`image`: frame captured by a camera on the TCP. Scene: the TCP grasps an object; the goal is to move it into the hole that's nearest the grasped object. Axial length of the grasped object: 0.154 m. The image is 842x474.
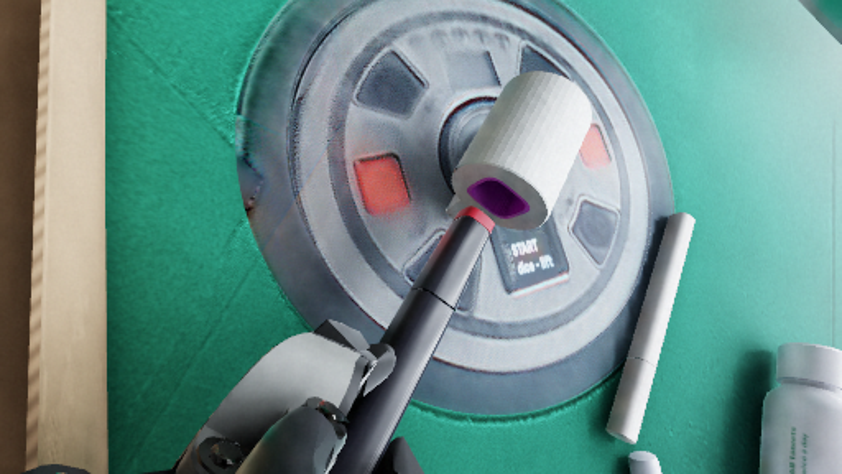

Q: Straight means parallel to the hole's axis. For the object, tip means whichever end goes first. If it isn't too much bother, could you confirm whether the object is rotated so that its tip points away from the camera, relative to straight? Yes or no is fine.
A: Yes

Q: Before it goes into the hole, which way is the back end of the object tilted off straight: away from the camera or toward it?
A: The back end is tilted 2° toward the camera.

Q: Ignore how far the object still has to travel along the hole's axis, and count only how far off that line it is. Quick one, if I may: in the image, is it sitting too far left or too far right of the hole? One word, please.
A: left
